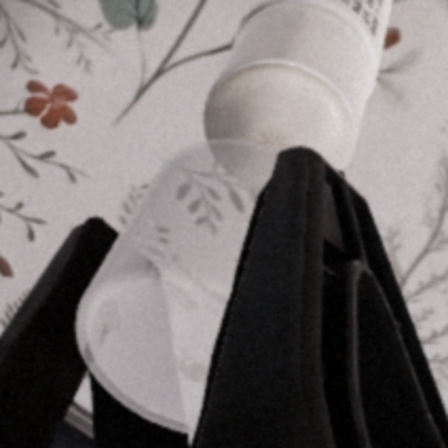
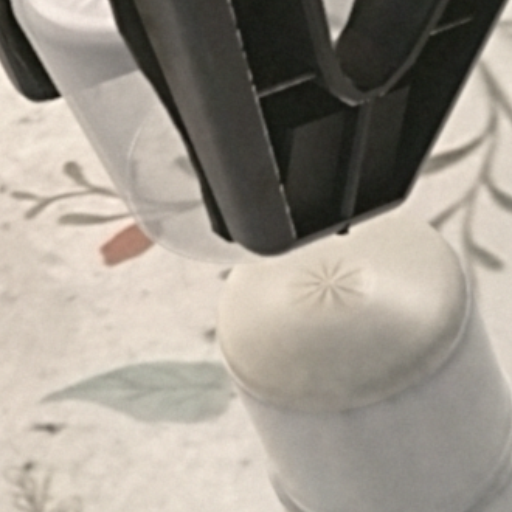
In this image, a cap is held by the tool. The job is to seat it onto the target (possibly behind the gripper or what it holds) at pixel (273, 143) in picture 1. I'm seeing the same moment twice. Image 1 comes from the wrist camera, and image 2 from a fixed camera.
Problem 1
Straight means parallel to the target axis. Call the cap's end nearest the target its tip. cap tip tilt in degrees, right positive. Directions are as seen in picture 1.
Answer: 2
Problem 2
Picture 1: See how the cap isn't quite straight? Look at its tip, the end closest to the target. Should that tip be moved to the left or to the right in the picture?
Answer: Left
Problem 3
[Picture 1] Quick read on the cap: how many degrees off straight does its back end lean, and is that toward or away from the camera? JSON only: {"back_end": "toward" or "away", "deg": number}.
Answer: {"back_end": "toward", "deg": 3}
